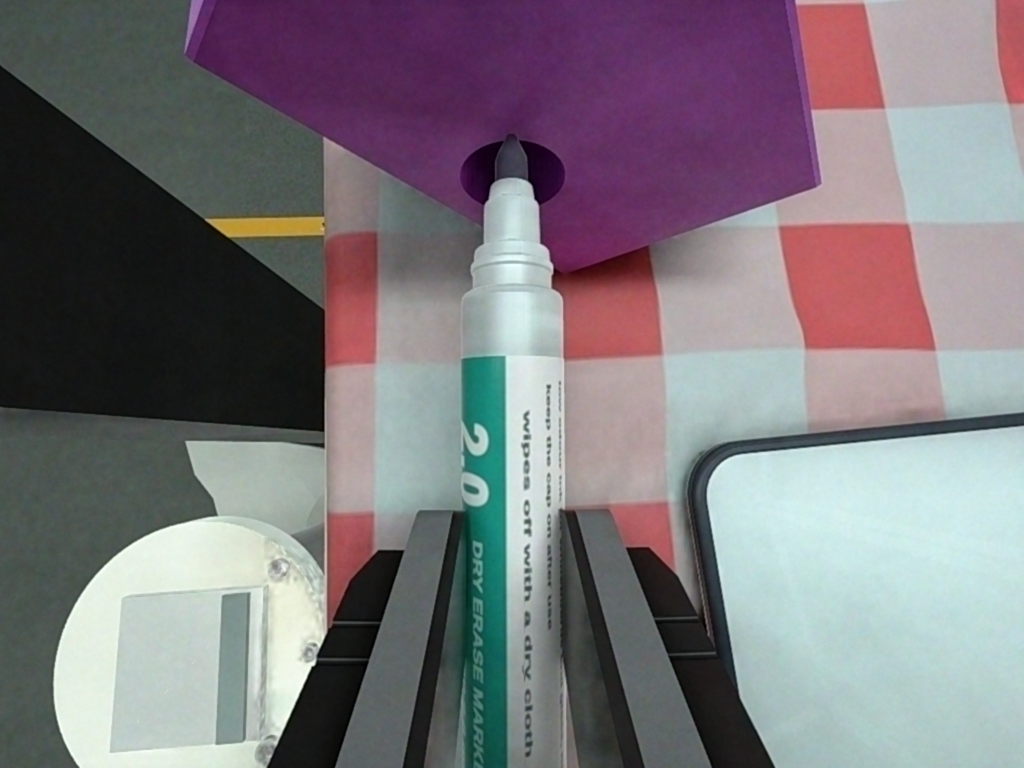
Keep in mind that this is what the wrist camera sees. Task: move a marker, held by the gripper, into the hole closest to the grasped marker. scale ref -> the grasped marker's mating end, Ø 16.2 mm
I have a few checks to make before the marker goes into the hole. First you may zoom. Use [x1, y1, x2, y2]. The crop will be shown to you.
[170, 0, 770, 600]
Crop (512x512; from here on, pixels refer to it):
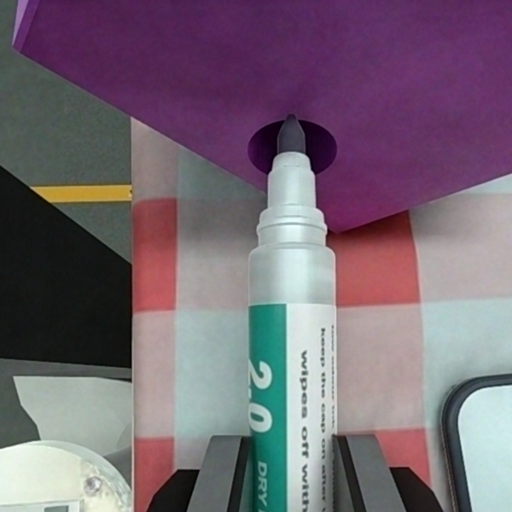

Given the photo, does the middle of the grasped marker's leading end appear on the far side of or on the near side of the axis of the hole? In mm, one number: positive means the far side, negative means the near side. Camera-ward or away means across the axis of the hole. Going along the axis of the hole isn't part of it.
-13

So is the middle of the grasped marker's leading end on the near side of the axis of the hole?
Yes

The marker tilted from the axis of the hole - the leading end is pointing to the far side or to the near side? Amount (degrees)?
Near side, 8°

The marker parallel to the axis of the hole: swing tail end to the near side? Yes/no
Yes

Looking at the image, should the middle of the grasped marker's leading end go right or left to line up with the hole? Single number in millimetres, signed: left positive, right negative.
0

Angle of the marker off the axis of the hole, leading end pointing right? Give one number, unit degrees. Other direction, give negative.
0

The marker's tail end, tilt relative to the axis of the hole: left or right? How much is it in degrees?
0°

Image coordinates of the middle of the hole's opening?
(292, 153)

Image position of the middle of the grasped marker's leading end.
(291, 115)

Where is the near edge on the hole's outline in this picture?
(292, 119)

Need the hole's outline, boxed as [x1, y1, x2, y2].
[247, 119, 337, 179]

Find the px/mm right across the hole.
4.4

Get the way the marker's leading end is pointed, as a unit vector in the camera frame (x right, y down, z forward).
[0.00, -1.00, 0.01]

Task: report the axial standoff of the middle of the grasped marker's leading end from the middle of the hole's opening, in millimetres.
2 mm

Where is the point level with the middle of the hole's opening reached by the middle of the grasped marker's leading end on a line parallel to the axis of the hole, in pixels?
(291, 108)

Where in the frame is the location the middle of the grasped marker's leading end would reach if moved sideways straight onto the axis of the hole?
(292, 159)

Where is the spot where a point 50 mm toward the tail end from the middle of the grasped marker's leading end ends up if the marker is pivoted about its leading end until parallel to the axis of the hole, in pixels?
(294, 384)
